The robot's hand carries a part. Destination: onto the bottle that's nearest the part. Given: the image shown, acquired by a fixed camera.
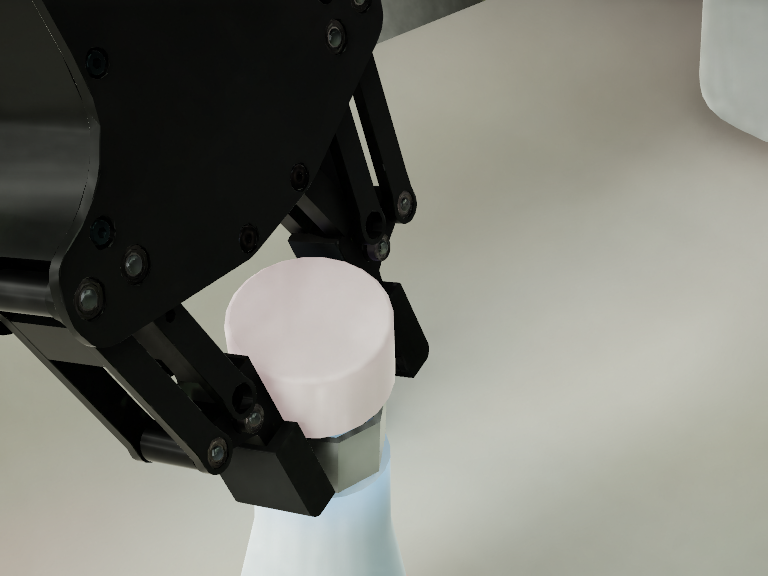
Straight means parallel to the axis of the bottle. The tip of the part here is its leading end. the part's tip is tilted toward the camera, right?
no

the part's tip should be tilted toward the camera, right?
yes

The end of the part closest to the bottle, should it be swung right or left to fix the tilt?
It should be swung left.

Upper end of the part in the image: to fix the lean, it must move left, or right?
right
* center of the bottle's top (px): [322, 397]
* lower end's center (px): [314, 372]
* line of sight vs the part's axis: 39 deg
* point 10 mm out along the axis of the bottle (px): [322, 357]
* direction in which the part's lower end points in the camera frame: [0.02, 0.67, 0.75]
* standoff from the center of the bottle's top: 5.7 mm
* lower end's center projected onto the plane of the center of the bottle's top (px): [314, 395]
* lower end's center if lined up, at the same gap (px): [322, 374]
